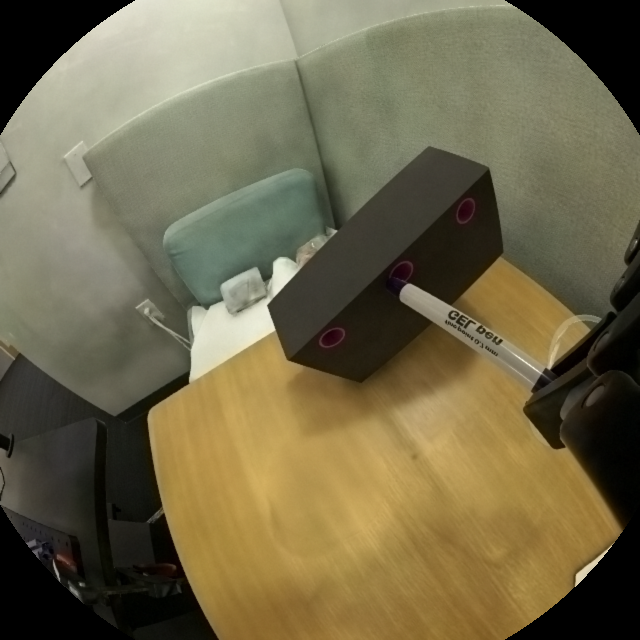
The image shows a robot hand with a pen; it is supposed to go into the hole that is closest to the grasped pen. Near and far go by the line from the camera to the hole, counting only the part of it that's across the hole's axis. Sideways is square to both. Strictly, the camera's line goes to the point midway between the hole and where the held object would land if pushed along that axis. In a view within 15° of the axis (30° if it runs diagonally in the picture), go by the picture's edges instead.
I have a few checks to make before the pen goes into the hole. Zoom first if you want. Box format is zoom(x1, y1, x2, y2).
zoom(340, 240, 450, 350)
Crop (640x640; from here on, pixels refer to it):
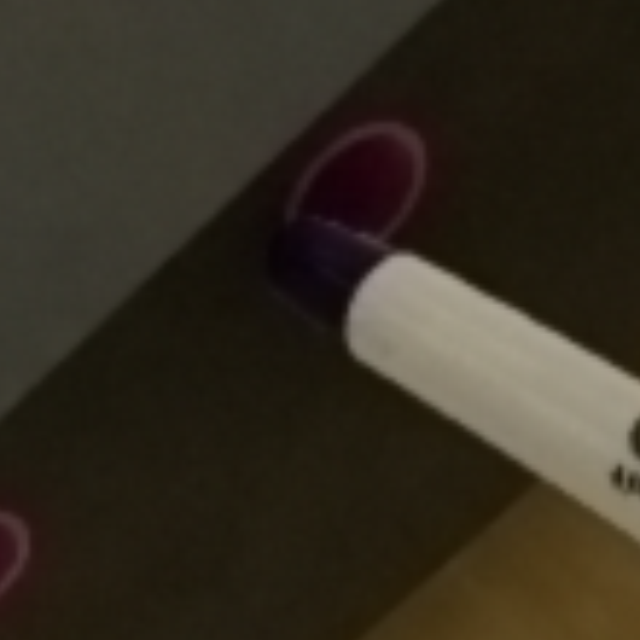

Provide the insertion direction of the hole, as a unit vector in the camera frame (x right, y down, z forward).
[-0.37, -0.67, 0.65]

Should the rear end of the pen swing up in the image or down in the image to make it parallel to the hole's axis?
down

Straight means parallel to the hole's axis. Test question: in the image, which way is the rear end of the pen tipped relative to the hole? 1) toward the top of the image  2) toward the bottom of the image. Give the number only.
1

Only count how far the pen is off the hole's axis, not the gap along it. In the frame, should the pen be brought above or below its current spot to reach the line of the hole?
Above

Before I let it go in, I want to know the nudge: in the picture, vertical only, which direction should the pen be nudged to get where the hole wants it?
Up

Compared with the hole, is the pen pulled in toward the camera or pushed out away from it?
Pulled in

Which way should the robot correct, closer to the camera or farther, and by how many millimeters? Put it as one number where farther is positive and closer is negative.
+4.7 mm

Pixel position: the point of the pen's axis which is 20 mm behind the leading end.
(432, 335)

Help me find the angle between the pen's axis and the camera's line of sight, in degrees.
48

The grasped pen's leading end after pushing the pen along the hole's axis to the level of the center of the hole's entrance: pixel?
(273, 237)

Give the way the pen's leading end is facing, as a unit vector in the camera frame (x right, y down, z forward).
[-0.45, -0.47, 0.76]

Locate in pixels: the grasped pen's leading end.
(284, 248)

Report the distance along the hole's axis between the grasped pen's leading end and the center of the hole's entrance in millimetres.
1.8 mm

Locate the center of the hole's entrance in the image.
(357, 196)
